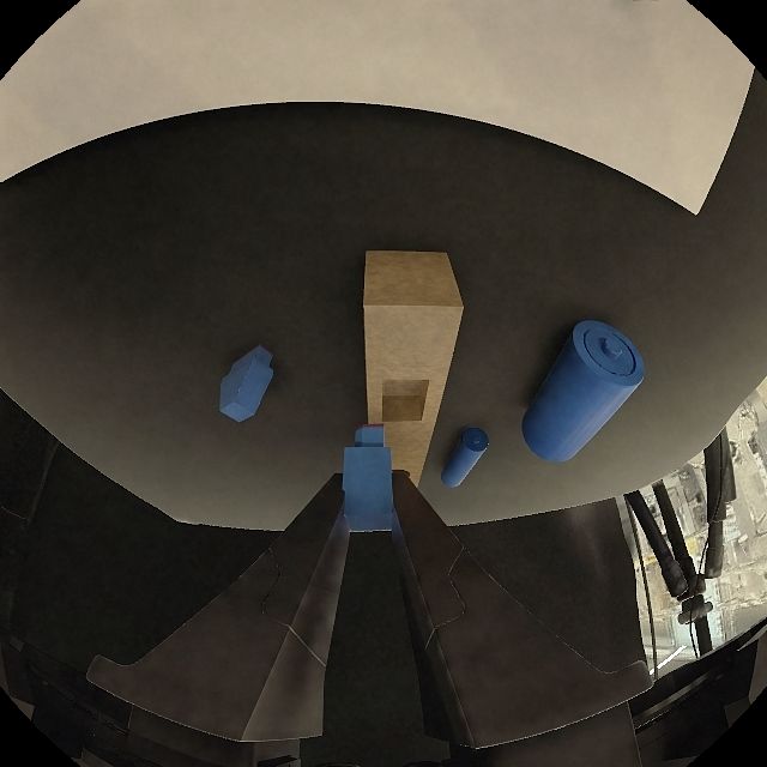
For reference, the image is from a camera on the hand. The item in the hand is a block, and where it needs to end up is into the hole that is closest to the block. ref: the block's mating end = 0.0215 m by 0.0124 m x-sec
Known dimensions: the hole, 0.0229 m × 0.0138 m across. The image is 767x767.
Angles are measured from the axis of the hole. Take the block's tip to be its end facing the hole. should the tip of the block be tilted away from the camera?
yes
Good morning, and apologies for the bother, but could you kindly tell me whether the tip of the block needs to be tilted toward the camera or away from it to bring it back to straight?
Away
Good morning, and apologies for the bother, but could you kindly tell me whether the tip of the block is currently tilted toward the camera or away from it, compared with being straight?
Toward
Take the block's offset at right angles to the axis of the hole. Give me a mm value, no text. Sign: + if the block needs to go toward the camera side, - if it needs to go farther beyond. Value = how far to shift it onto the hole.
2.6
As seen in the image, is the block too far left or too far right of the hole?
Too far left
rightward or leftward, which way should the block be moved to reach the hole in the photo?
rightward
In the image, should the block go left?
No
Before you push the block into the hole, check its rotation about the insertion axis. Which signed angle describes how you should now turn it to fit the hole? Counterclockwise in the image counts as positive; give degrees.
-3°
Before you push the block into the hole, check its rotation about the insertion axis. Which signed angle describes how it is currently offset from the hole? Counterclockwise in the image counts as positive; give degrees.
+3°
